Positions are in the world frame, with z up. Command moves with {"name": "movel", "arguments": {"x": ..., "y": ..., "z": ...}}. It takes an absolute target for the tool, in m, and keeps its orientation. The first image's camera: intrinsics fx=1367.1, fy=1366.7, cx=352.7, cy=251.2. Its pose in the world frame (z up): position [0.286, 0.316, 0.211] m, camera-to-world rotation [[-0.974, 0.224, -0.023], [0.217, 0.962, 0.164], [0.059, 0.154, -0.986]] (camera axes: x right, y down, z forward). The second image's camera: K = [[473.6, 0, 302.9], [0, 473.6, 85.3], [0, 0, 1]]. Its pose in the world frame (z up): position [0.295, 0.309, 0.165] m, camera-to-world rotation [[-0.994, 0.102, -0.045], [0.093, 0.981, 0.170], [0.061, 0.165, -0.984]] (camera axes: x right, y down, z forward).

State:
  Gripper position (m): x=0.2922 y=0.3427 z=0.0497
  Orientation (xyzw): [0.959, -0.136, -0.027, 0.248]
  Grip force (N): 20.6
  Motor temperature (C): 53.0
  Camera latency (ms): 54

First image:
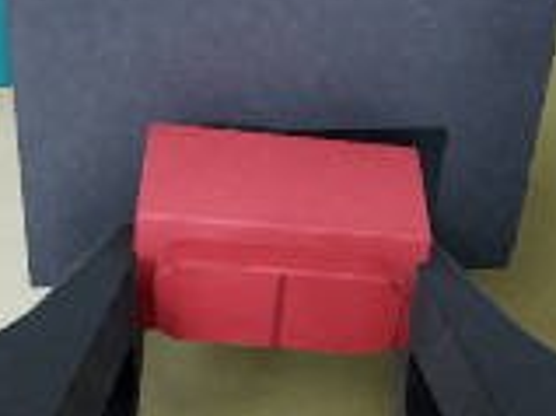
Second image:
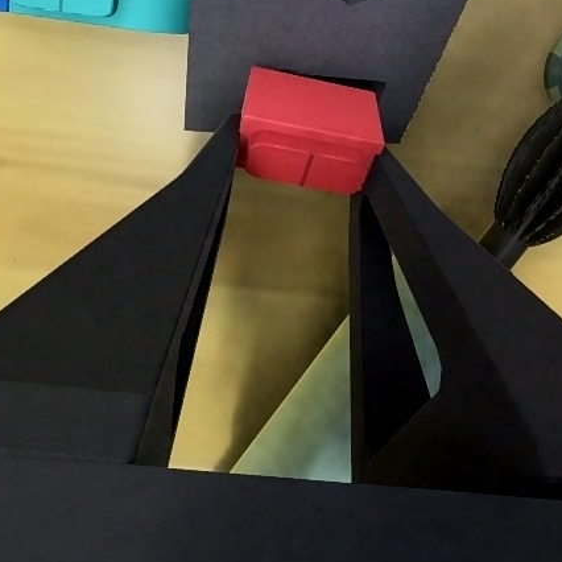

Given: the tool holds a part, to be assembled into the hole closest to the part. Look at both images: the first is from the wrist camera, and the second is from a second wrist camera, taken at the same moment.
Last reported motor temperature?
53.0 C

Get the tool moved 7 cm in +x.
{"name": "movel", "arguments": {"x": 0.3622, "y": 0.3427, "z": 0.0497}}

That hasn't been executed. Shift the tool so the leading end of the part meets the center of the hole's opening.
{"name": "movel", "arguments": {"x": 0.2878, "y": 0.3437, "z": 0.0424}}
